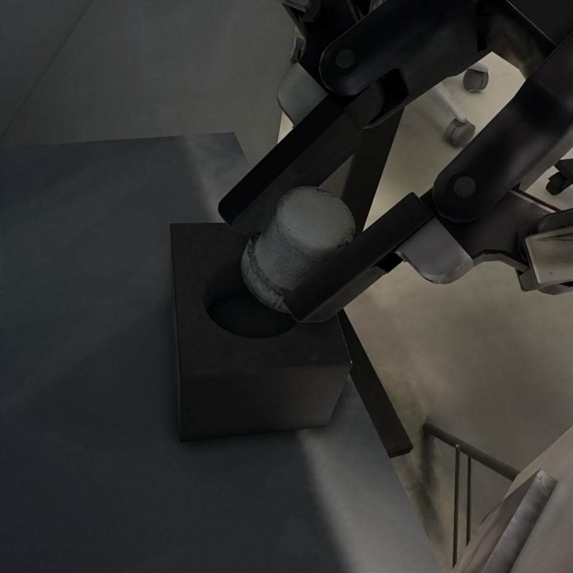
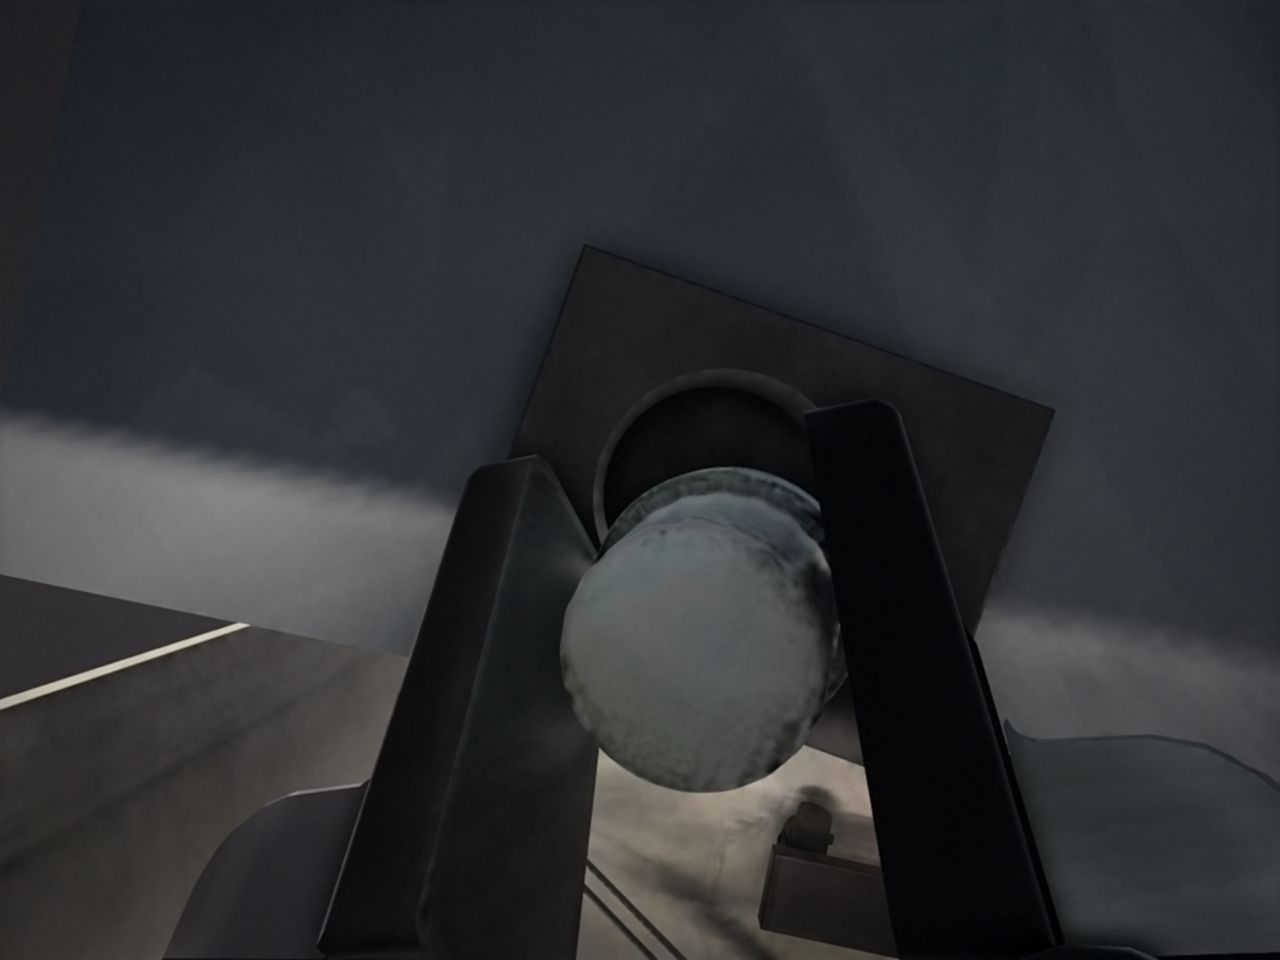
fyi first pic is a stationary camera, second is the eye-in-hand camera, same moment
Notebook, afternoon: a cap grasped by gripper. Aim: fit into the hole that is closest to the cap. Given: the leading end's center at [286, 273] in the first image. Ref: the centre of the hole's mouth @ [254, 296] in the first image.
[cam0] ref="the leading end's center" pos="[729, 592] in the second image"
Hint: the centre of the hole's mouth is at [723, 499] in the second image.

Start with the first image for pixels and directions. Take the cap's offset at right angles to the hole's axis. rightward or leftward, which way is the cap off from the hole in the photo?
rightward

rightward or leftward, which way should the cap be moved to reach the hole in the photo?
leftward

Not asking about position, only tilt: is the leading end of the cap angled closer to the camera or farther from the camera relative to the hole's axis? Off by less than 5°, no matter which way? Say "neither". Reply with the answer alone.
farther

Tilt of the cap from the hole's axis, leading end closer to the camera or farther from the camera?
farther

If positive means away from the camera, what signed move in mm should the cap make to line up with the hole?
-6 mm

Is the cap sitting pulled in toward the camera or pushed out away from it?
Pushed out away from the camera, 6 mm.

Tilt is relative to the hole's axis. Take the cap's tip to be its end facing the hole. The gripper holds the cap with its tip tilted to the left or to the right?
The tip is tilted to the left.
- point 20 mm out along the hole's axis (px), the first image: [262, 243]
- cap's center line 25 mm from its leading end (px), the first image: [318, 215]
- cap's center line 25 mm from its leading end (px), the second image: [687, 663]
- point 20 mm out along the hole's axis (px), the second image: [743, 502]
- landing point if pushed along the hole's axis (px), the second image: [725, 586]
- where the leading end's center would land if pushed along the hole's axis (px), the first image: [283, 285]

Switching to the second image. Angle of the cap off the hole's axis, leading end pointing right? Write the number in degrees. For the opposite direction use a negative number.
+11.6

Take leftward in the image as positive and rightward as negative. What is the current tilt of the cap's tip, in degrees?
-11.6°

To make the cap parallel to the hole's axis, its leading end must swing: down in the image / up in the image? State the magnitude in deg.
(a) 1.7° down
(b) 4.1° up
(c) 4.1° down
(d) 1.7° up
c

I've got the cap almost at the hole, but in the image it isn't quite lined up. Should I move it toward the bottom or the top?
top
